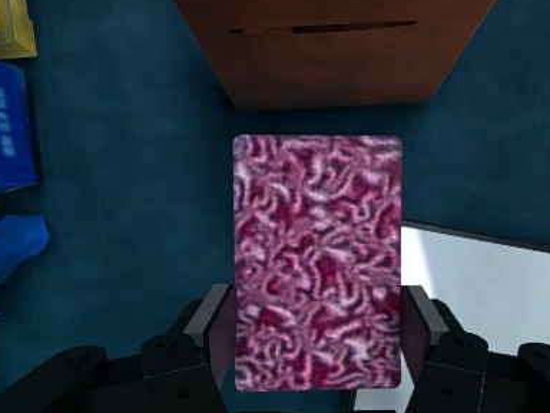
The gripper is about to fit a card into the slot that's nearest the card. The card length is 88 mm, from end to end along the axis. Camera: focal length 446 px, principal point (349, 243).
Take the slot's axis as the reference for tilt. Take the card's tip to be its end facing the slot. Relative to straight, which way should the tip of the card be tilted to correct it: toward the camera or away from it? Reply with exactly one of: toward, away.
away
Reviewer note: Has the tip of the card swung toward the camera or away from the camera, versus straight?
The tip has swung 4° toward the camera.
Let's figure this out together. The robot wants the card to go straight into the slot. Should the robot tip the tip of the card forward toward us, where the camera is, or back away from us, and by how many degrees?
Back away from us, 4 degrees.
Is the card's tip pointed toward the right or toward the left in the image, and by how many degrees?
Toward the right, 4°
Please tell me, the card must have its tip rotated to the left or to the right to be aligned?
To the left.
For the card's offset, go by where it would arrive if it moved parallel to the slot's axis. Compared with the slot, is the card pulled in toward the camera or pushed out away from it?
Pushed out
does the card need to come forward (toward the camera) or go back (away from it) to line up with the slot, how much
forward, 10.4 mm
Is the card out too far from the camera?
Yes
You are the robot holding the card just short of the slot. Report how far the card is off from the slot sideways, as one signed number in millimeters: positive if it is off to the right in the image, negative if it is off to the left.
-4.2 mm
